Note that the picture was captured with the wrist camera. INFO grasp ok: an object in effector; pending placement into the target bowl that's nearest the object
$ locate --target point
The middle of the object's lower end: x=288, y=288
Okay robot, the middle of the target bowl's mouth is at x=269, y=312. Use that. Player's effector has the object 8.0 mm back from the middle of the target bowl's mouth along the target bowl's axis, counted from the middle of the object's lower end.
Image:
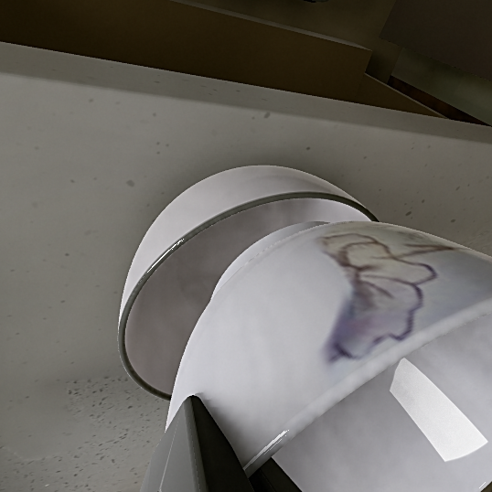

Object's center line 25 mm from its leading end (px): x=326, y=352
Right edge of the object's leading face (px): x=357, y=247
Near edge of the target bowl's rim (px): x=222, y=220
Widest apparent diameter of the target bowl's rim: 283 px
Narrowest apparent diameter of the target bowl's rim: 171 px
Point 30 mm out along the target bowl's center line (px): x=302, y=389
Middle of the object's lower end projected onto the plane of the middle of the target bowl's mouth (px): x=279, y=271
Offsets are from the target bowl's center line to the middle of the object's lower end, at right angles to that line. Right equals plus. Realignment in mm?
-10.1 mm
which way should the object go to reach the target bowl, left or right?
left
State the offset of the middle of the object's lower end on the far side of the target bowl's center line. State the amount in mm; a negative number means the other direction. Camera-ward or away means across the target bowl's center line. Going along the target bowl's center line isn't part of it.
-18.8
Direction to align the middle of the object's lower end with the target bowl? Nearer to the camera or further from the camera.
Further
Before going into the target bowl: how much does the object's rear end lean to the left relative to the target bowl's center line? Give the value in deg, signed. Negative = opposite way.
-3
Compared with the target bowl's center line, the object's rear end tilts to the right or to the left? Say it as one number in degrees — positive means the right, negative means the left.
+3
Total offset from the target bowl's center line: 21.3 mm
